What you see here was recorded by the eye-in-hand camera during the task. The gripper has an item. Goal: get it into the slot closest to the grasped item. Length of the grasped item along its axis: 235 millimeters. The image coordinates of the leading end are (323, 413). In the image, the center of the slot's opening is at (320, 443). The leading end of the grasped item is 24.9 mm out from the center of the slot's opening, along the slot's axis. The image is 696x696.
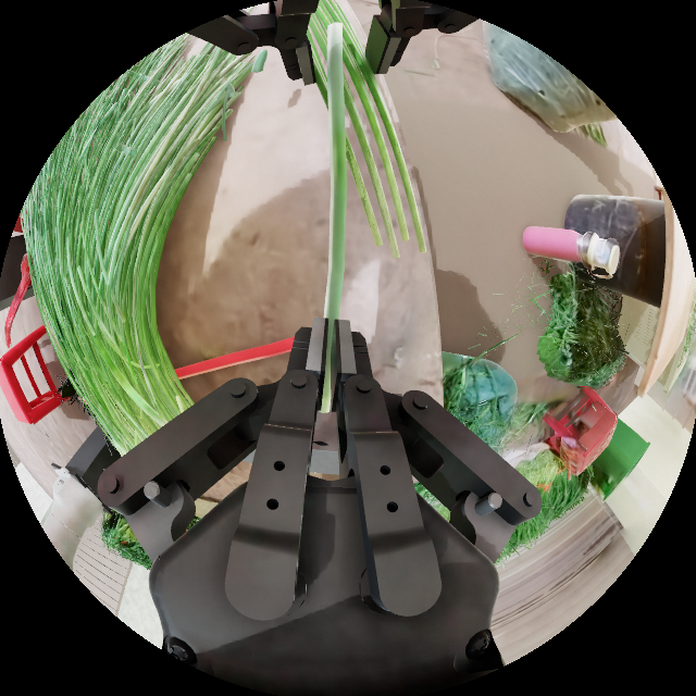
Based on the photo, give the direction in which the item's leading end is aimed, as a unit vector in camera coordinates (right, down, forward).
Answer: [-0.02, 0.92, 0.40]
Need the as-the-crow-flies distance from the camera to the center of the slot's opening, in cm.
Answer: 16.0 cm
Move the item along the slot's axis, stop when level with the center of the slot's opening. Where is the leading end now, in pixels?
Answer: (324, 442)
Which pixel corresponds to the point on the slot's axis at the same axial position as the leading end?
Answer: (319, 413)
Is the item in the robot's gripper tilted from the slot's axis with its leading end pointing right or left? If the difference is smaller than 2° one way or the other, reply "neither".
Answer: neither
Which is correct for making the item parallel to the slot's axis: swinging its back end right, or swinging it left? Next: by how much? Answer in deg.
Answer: 0.8° right
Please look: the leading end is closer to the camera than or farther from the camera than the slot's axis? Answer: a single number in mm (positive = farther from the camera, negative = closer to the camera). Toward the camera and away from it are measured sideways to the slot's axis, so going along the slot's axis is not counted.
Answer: 0.3
